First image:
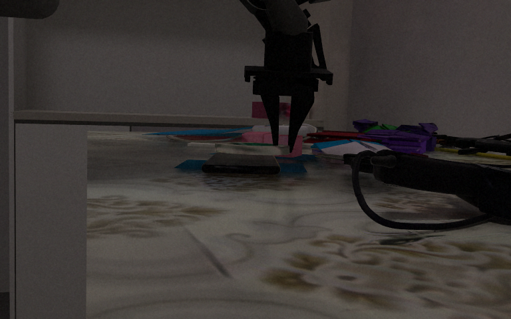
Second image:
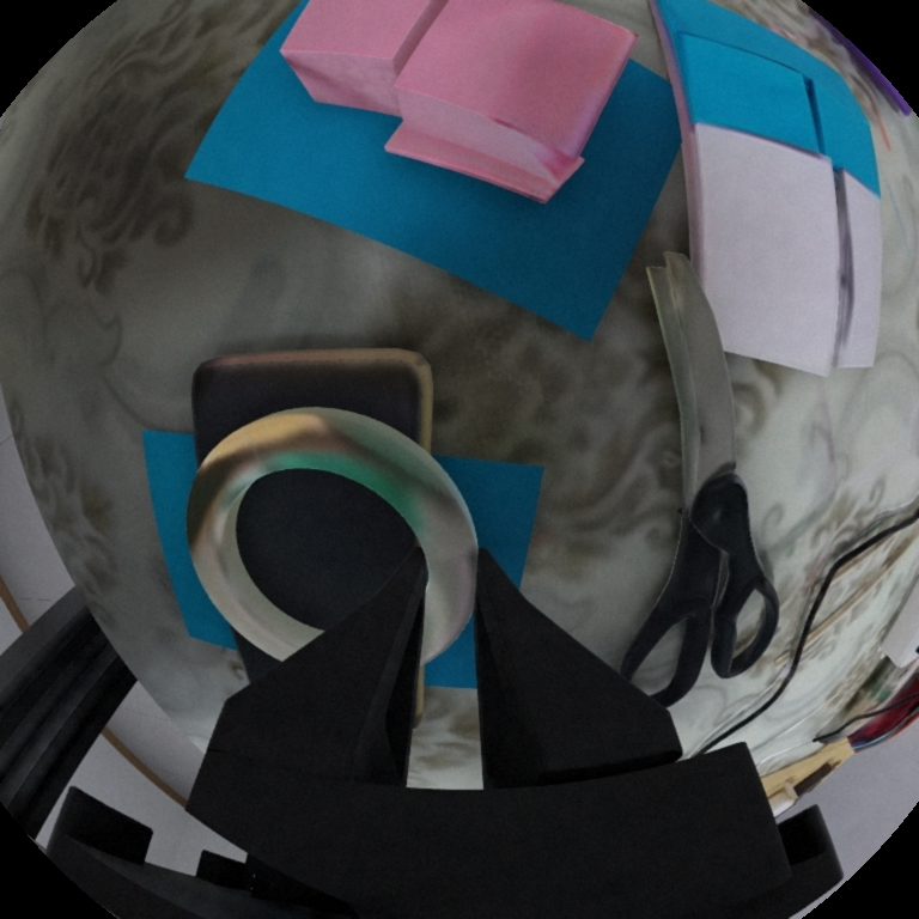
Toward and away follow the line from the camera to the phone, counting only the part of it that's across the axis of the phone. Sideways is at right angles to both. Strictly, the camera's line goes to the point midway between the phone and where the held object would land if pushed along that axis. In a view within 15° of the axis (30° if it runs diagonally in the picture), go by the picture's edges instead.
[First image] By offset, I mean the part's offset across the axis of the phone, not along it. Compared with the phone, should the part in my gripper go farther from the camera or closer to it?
It should go closer to the camera.

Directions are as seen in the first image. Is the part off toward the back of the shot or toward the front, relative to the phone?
Toward the back

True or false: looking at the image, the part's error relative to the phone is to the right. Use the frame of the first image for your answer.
True

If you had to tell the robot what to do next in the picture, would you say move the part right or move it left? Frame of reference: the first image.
I'd say move it left.
